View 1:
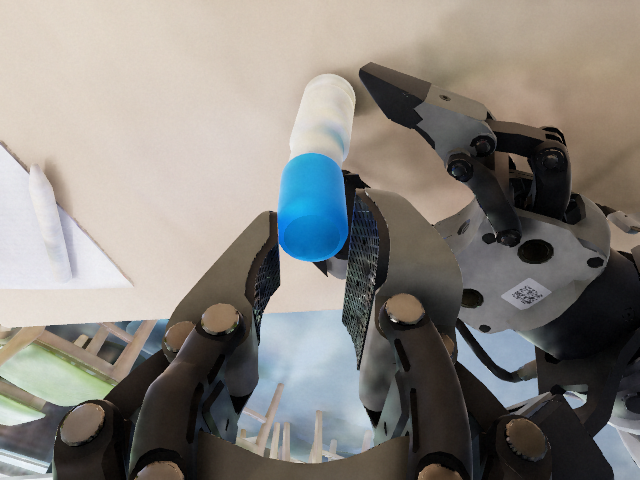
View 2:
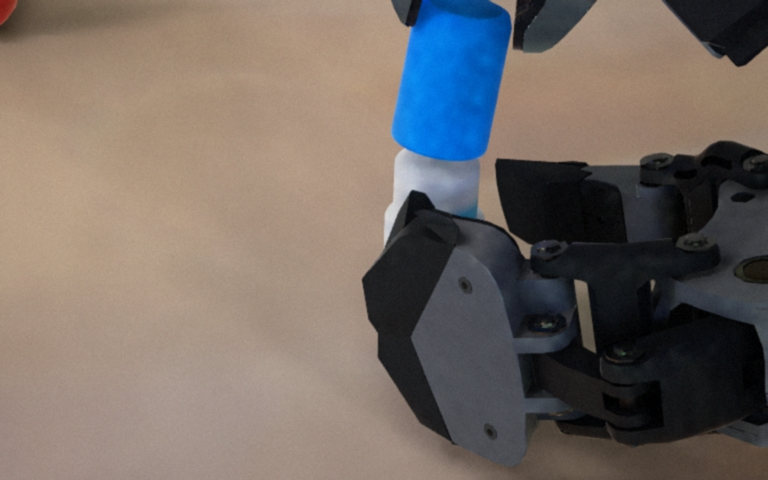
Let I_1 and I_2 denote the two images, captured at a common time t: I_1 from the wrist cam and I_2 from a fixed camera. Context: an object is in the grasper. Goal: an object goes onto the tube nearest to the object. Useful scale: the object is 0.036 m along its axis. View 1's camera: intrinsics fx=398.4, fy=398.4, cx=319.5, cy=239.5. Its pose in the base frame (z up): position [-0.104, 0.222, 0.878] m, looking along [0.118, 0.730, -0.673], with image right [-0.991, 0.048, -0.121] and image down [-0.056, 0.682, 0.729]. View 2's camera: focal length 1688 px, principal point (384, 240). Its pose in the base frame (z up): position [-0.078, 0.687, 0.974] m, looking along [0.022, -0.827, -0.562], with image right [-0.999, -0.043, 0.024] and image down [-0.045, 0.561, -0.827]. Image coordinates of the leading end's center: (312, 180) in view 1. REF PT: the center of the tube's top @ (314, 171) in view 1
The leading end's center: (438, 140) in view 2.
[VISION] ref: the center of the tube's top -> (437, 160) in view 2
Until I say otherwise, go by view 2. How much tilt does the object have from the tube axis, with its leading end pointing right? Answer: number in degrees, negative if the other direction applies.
-8
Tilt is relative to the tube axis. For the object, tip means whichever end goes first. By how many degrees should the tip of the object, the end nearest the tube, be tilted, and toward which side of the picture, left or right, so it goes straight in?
8° to the right
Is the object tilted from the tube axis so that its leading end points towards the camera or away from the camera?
towards
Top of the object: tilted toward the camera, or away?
Away
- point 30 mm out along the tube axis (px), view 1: (302, 223)
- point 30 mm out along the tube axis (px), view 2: (442, 55)
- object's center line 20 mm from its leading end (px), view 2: (453, 66)
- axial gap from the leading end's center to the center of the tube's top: 6.0 mm
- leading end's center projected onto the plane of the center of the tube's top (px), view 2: (437, 160)
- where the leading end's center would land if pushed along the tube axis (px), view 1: (314, 171)
